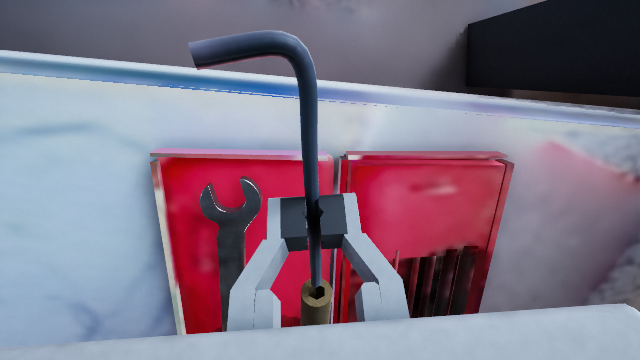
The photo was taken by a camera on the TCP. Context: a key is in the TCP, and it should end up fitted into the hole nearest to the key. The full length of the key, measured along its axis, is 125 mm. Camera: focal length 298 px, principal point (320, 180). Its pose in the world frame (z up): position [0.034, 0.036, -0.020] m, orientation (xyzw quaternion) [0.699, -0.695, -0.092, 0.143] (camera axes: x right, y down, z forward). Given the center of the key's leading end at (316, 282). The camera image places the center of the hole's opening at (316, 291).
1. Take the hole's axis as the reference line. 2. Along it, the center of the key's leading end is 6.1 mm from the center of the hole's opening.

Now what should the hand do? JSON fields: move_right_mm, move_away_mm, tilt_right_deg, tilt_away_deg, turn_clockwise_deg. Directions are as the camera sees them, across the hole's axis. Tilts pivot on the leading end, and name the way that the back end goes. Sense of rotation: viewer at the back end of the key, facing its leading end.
{"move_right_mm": 0.5, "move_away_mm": -1.8, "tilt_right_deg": 3, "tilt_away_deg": 2, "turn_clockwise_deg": 0}
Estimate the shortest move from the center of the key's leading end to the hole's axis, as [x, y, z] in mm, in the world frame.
[-0.6, -0.3, 1.7]
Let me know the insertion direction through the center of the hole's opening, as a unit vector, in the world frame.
[-0.94, 0.00, -0.35]
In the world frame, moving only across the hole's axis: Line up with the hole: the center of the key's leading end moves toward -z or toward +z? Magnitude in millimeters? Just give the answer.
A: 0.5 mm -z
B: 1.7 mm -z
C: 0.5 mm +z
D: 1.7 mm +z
D
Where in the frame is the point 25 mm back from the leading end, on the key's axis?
(314, 254)
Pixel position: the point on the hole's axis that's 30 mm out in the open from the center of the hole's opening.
(318, 258)
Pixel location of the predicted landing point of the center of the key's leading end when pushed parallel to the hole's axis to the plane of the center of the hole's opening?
(315, 288)
